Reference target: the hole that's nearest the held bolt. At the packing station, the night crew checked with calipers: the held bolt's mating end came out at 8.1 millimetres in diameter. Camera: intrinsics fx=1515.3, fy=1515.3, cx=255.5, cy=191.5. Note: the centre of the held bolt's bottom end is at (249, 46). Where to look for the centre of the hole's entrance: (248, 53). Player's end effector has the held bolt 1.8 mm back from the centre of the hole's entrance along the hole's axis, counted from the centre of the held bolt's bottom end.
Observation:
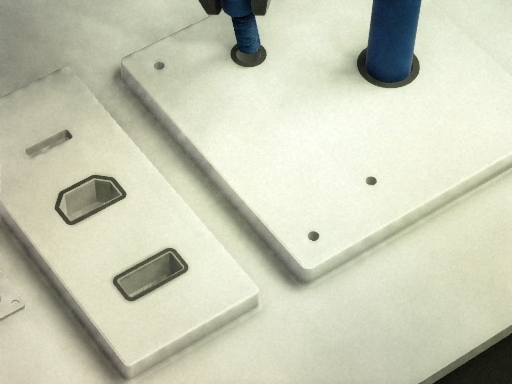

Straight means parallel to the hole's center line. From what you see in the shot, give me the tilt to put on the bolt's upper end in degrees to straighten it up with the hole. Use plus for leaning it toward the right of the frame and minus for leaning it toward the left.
10°
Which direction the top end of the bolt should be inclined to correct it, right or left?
It should be inclined to the right.
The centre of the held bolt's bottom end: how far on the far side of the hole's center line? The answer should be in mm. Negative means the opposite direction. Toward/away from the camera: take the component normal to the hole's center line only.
1.8
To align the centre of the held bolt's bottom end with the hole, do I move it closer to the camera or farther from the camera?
closer
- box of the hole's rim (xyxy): [236, 44, 261, 63]
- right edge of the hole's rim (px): (261, 54)
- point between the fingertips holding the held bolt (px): (240, 7)
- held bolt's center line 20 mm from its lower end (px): (240, 5)
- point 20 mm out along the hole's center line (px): (249, 13)
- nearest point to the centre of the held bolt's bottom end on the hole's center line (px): (248, 50)
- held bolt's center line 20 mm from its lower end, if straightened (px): (251, 6)
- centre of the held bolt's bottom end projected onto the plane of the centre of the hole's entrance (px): (249, 50)
